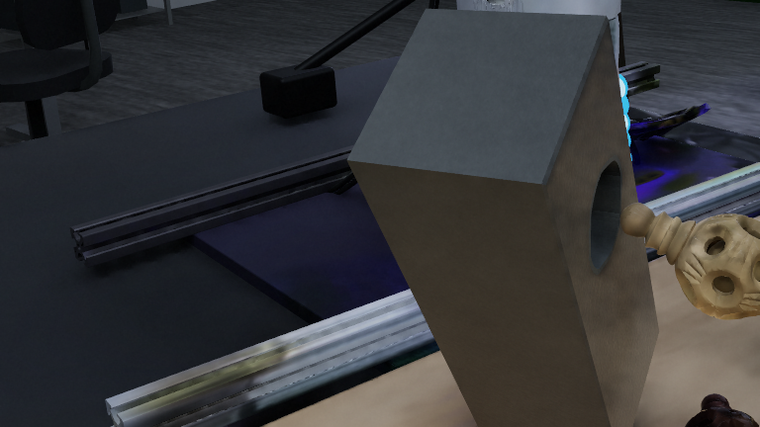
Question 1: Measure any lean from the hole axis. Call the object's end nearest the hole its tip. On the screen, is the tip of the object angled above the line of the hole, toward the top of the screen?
Yes
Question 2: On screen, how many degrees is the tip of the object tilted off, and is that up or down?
19.1°, up
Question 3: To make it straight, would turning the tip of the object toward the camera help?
No
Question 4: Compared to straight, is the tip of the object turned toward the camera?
Yes
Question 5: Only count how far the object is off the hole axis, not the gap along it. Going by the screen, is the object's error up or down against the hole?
The error is up on the screen.
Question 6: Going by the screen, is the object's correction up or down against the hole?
The correction is down on the screen.
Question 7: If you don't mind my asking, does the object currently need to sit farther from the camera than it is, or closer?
closer
